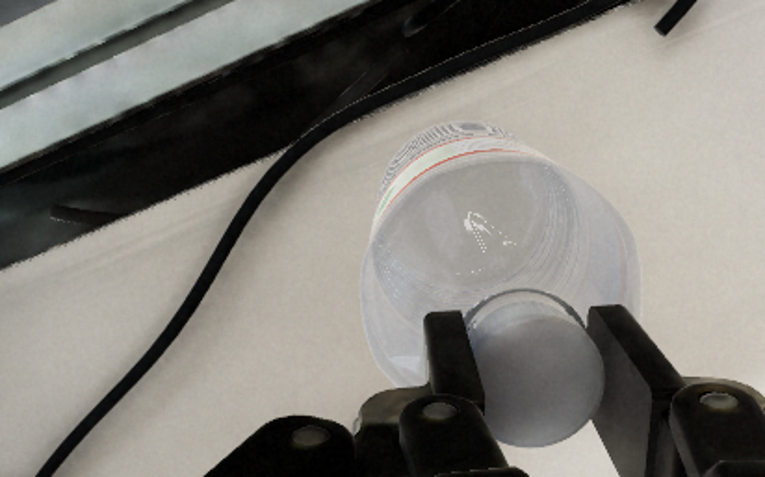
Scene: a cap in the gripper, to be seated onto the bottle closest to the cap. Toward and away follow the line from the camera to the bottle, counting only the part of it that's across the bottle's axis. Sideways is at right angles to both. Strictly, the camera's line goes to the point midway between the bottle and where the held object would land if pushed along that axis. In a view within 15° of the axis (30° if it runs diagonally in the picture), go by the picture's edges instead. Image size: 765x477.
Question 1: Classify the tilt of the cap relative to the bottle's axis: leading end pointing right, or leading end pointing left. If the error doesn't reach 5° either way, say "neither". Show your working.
Leading end at (519, 355)
10 mm back along its center line: (528, 372)
If it were straight, that would be at (525, 372)
The difference has a component of 2.0 px right
At about 5.49 px/mm, that's 2.0 / 5.49 = 0.4 mm
Its back end leans asin(0.4 / 10) = 2° that way, so its leading end points left
Final answer: neither
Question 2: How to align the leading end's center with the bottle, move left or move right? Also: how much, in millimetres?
0.8 mm right
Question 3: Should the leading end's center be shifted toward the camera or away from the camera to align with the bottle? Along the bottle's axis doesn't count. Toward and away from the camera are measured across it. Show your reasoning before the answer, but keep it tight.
Leading end at (519, 355), bottle at (517, 339)
Gap along the axis ≈ 3.7 mm
Pushed straight on, it lands at (516, 349)
Its miss has a component of 8.9 px away from the camera
Scale that way ≈ 4.77 px/mm
Offset = 8.9 / 4.77 = 1.9 mm
Final answer: Toward
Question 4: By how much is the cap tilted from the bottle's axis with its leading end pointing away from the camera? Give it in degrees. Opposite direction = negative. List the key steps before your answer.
If it were straight, the cap would be seen about 20° from end-on
It's seen about 21° from end-on
Its back end leans 21 - 20 = 1° away from the camera, so its leading end points toward the camera
Final answer: -1
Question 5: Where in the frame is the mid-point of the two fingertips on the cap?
(521, 353)
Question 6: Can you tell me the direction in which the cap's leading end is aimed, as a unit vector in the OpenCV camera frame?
[0.01, -0.28, 0.96]
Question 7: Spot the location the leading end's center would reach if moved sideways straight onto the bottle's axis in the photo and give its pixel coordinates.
(519, 345)
